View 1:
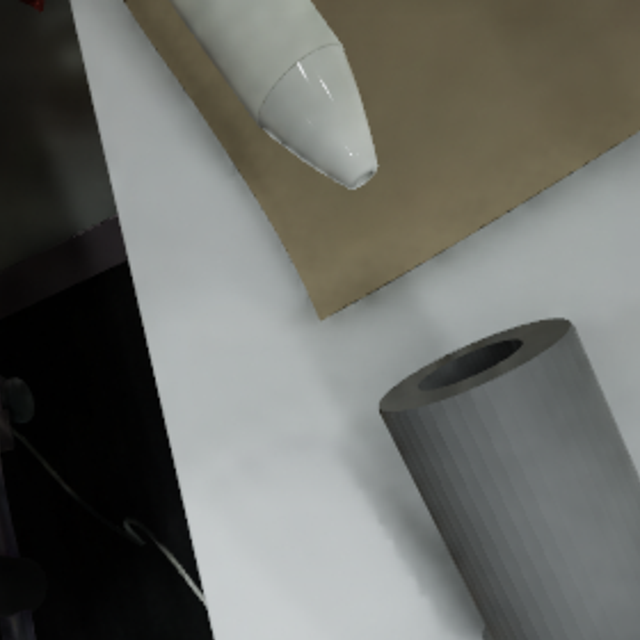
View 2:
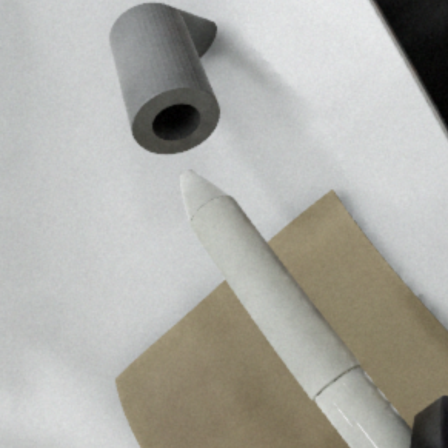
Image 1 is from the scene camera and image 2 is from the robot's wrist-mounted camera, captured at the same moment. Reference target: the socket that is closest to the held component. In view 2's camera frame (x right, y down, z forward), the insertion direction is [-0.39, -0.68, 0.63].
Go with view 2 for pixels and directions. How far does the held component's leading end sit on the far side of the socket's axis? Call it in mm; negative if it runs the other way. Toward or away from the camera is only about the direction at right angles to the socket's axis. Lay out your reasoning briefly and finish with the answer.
View 2: leading end at (186, 174), socket at (176, 122)
View 1: leading end at (364, 178), socket at (468, 364)
Let g be the gap along the axis, d the offset away from view 2's camera, and s the offset to the right in view 2
s ≈ -1.7 mm
In view 2 it looks 10.7 mm out along the axis: 0.72 g + 0.69 d + 0.01 s = 10.7
In view 1 it looks 20.7 mm out along the axis: 0.98 g + 0.2 d + 0.08 s = 20.7
Solving: g = 23.0 mm, d = -8.5 mm
Answer: -8.5
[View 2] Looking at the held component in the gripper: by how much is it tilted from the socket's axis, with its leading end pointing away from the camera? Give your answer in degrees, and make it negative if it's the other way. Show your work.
If it were straight, the held component would be seen about 51° from end-on
It's seen about 58° from end-on
Its rear end leans 58 - 51 = 7° away from the camera, so its leading end points toward the camera
Answer: -7
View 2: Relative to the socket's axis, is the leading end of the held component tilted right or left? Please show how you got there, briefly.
Leading end at (186, 174)
50 mm back along its center line: (330, 374)
If it were straight, that would be at (270, 397)
The difference has a component of 66.0 px right
At about 5.94 px/mm, that's 66.0 / 5.94 = 11.1 mm
Its rear end leans asin(11.1 / 50) = 13° that way, so its leading end points left
Answer: Left
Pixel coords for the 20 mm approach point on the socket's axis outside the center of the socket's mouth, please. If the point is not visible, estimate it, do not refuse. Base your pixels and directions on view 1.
(392, 203)
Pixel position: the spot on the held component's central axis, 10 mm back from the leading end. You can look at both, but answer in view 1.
(306, 97)
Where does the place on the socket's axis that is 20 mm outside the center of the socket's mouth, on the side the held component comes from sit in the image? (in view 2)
(198, 184)
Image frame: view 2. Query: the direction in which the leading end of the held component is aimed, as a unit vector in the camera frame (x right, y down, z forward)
[-0.58, -0.65, 0.48]
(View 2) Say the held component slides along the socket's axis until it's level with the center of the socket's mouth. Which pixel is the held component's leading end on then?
(161, 100)
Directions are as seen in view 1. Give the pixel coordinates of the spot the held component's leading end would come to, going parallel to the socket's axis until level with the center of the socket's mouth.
(462, 387)
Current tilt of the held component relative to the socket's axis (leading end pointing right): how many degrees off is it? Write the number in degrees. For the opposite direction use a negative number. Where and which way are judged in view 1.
10
